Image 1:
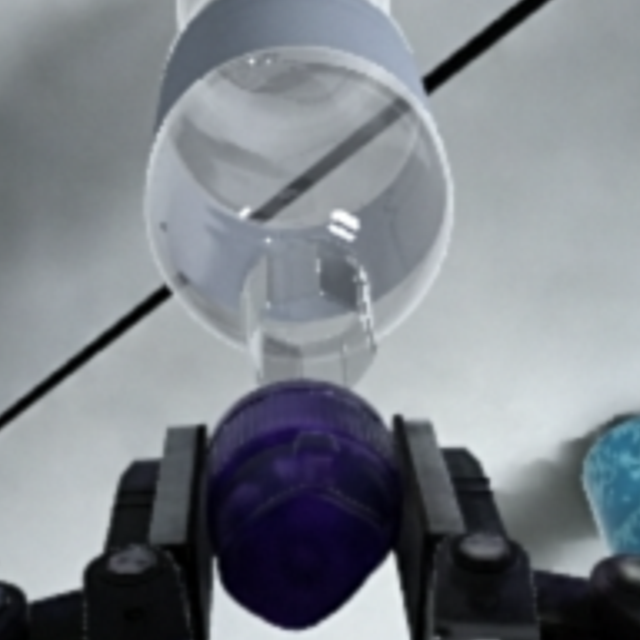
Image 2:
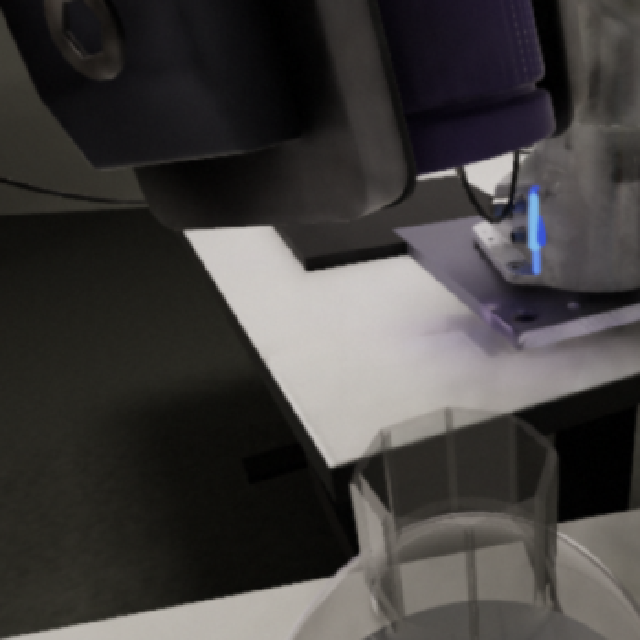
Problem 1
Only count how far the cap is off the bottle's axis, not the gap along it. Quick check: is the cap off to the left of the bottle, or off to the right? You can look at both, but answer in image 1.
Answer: It's off to the left.
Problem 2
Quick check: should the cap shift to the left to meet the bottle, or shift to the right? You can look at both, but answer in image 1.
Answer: It should shift to the right.
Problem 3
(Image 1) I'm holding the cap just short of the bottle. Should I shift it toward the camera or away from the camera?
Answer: I should shift it away from the camera.
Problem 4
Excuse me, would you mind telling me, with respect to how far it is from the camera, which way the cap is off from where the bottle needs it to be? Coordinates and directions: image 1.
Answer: Too near the camera
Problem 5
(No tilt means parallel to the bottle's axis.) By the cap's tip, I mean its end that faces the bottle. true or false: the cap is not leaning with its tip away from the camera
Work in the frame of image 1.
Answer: false
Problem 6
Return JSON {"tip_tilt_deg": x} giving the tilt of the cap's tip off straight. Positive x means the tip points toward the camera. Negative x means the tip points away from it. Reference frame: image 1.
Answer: {"tip_tilt_deg": -11.2}
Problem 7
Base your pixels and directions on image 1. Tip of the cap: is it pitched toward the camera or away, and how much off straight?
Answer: Away, 11.2°
